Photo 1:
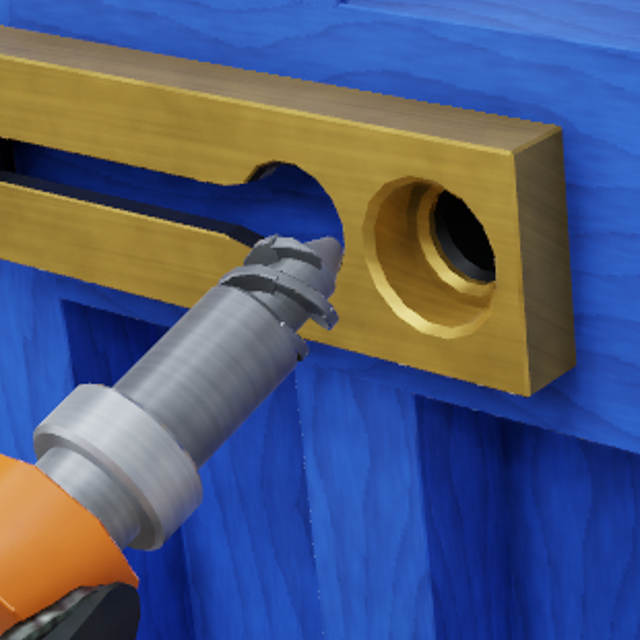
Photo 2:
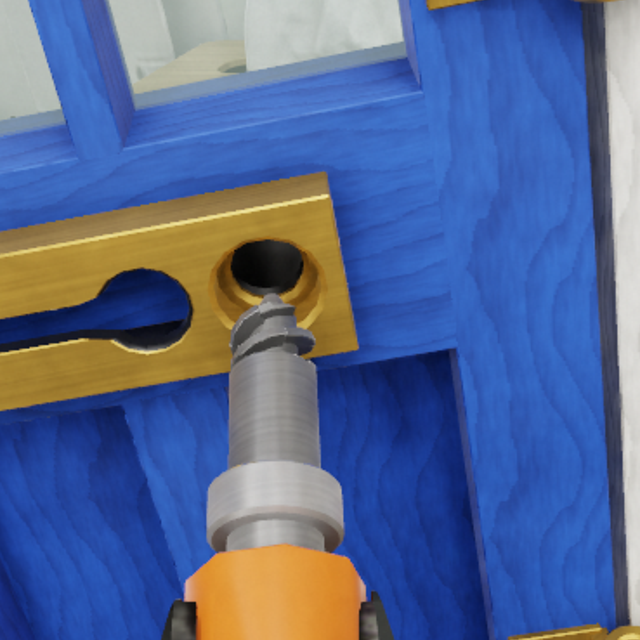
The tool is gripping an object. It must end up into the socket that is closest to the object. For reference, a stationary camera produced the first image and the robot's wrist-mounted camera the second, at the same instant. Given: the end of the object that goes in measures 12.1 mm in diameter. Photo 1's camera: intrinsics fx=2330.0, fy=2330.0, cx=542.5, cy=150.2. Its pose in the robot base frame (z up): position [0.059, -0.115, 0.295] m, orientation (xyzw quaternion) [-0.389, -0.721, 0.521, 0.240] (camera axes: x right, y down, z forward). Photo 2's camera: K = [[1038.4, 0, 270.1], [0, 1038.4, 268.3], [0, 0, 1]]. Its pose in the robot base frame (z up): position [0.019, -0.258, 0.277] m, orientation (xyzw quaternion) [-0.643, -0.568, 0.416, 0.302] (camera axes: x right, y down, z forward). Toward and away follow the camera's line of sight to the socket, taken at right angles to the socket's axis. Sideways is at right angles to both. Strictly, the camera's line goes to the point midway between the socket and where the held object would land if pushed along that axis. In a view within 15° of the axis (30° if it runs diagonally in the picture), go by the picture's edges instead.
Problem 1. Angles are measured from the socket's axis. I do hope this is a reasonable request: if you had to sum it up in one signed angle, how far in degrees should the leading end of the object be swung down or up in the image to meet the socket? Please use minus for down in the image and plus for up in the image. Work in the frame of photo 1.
-16°
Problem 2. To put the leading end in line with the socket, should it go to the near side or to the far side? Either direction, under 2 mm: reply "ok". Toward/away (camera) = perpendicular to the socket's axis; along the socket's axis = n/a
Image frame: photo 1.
far side
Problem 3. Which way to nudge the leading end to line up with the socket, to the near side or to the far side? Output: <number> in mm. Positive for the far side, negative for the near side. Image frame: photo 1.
6.5
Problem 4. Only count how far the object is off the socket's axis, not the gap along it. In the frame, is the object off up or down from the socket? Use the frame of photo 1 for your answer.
up
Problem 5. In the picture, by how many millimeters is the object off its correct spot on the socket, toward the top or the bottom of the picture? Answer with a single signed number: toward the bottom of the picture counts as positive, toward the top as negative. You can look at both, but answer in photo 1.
-6.3 mm
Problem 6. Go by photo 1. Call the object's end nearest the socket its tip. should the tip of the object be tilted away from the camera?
yes
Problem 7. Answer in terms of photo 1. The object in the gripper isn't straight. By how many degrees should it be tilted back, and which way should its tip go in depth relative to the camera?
15°, tip away from the camera
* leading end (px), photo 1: (336, 243)
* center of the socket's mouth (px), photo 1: (430, 256)
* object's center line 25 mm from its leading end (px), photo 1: (182, 401)
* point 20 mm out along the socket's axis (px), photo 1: (316, 320)
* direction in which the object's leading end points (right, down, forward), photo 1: [0.58, -0.62, 0.53]
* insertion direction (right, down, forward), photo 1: [0.58, -0.31, 0.75]
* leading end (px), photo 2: (271, 296)
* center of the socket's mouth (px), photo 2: (267, 289)
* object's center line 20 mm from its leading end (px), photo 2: (273, 414)
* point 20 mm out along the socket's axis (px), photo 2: (268, 355)
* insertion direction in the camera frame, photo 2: [-0.01, -0.48, 0.88]
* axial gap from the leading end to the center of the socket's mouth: 18.2 mm
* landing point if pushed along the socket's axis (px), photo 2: (270, 240)
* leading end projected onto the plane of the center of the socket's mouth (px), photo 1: (440, 188)
